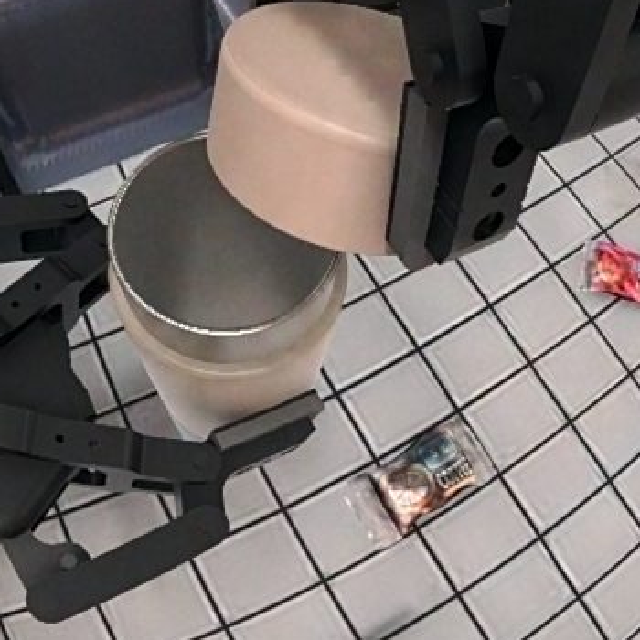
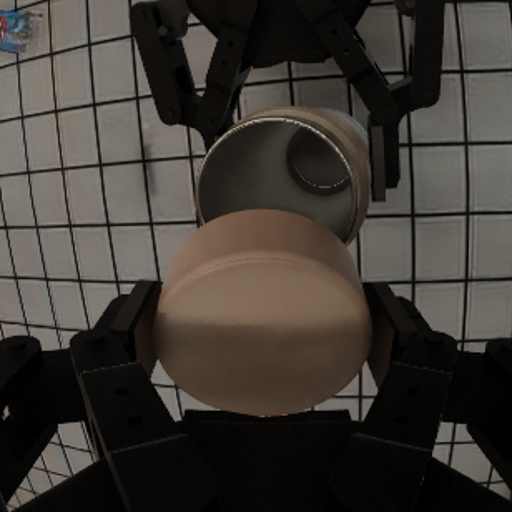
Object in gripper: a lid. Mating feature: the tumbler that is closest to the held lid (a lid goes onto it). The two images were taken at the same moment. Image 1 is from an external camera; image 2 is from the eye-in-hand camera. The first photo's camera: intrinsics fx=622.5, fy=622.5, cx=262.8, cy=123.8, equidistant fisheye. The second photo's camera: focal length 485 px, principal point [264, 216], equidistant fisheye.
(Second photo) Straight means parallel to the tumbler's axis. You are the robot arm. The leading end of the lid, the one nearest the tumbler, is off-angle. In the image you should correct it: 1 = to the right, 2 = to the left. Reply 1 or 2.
1
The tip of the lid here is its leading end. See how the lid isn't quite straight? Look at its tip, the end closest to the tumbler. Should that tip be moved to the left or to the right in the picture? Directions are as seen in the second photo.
Right
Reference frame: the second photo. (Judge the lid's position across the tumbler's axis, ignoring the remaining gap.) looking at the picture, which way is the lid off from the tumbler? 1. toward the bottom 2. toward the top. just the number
1
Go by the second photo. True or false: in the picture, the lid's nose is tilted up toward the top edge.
True
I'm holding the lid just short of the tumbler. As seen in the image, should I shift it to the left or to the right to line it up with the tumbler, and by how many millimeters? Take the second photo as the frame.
To the right, 1 mm
